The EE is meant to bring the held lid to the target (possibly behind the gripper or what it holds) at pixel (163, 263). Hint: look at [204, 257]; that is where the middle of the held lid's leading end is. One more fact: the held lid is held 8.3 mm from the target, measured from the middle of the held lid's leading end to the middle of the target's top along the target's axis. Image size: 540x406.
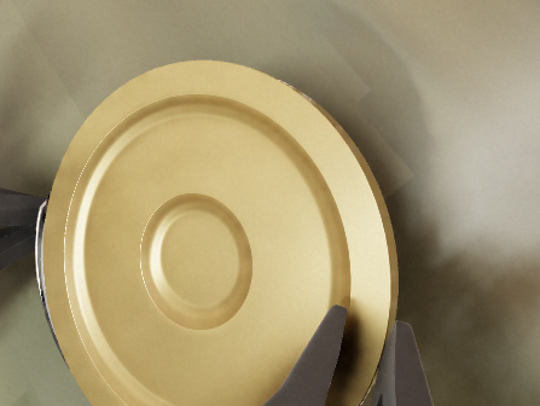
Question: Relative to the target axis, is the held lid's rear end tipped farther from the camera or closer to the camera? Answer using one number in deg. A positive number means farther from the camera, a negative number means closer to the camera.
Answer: 4

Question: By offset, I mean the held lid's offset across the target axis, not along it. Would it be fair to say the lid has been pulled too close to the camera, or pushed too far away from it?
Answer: pulled

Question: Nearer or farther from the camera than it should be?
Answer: nearer
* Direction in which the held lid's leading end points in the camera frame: [0.50, 0.07, 0.86]
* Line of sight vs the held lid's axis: 33°
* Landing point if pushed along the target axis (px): [217, 254]
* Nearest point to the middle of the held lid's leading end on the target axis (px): [148, 267]
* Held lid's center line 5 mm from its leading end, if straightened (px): [195, 260]
